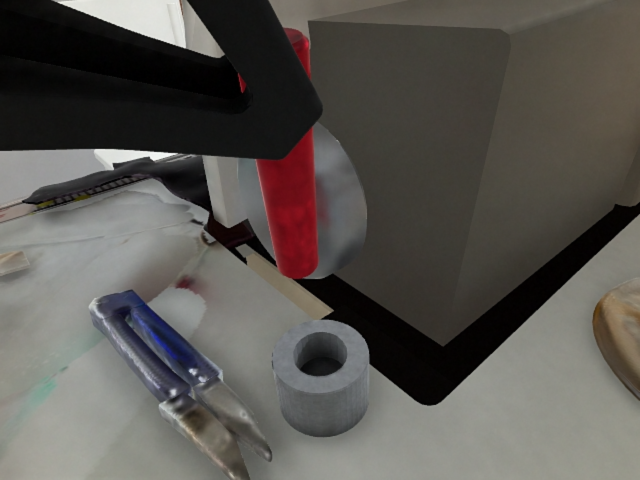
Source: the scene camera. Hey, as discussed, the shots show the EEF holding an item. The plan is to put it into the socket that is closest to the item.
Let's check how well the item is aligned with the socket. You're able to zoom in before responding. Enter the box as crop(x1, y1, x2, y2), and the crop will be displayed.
crop(90, 70, 480, 460)
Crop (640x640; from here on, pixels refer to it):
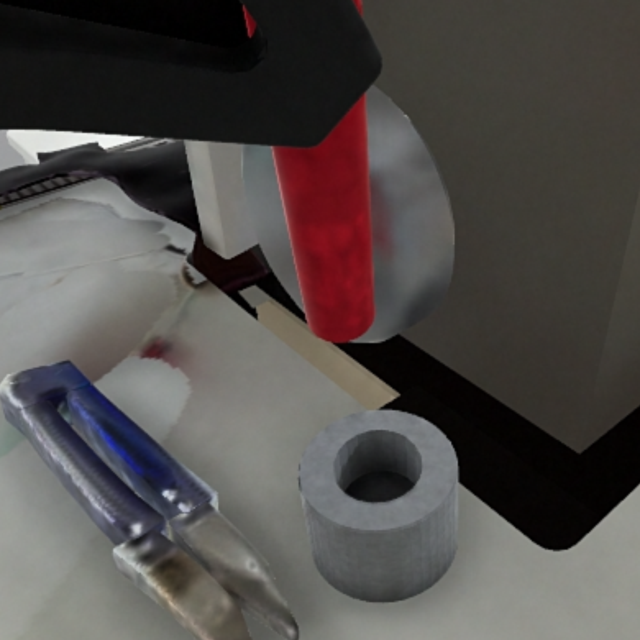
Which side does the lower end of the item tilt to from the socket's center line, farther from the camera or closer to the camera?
Farther
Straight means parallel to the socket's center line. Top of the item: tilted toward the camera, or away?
Toward
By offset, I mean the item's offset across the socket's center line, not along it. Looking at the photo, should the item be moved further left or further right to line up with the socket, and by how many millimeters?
Further right, 4 mm
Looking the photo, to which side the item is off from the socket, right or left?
Left
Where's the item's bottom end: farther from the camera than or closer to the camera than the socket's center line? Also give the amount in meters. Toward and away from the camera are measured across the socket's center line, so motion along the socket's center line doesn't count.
Farther, 0.008 m
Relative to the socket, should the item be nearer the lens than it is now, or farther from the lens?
Nearer
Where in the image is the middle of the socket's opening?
[377, 464]
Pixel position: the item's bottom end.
[341, 314]
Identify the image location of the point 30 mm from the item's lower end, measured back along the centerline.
[322, 176]
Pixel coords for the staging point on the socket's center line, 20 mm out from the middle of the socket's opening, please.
[370, 385]
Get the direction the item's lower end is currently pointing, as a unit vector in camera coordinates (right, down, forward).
[0.05, 0.72, 0.69]
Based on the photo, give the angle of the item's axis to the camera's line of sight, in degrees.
44°
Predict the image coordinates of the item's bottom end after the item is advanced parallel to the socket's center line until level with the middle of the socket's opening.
[354, 435]
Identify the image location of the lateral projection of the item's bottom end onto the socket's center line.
[366, 340]
